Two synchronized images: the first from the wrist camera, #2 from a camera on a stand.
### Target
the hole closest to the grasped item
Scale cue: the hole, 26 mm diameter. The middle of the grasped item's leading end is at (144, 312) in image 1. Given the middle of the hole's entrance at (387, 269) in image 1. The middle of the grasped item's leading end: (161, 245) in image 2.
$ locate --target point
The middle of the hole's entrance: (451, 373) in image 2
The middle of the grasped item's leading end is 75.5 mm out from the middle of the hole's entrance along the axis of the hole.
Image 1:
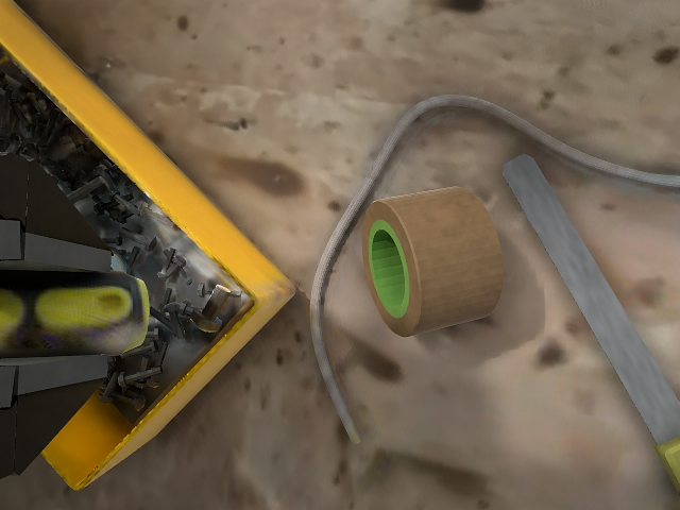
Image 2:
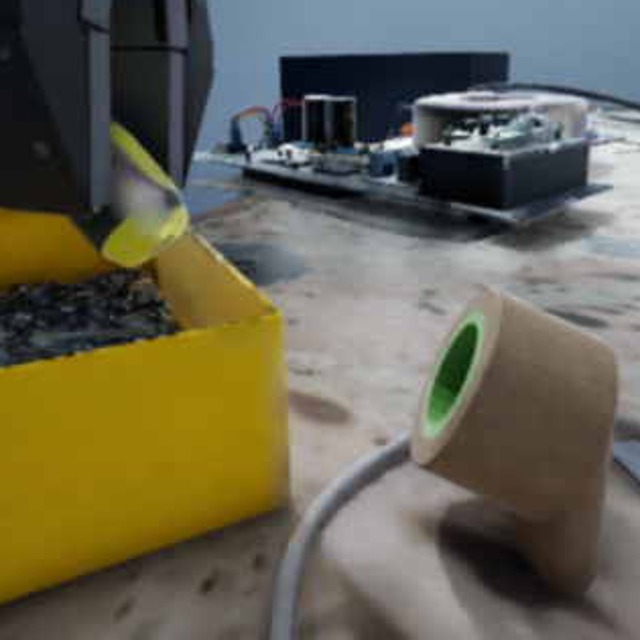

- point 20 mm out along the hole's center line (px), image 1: (329, 281)
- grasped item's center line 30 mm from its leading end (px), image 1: (27, 313)
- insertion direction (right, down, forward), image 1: [0.94, -0.19, 0.29]
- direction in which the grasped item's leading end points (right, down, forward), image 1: [0.81, 0.05, 0.58]
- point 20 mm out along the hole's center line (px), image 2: (375, 337)
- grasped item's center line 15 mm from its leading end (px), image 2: (121, 200)
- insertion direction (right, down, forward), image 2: [0.90, 0.43, 0.01]
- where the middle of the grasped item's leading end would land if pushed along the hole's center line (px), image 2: (445, 378)
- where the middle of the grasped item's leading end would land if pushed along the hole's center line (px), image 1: (382, 263)
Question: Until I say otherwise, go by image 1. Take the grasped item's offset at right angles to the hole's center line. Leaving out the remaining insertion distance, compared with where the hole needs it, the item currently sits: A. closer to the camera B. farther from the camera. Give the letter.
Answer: B
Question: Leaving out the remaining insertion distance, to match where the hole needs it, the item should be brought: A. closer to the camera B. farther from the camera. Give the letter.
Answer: A
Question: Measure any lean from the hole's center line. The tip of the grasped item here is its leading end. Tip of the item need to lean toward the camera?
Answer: Yes
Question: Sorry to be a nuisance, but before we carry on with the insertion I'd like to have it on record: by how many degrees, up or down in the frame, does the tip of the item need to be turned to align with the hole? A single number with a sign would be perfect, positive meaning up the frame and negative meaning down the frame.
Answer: +11°
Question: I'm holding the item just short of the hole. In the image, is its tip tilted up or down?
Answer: Down
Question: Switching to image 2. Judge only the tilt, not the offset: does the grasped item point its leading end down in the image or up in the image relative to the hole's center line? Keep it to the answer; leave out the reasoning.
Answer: down
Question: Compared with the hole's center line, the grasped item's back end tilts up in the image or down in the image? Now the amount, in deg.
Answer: up, 23°
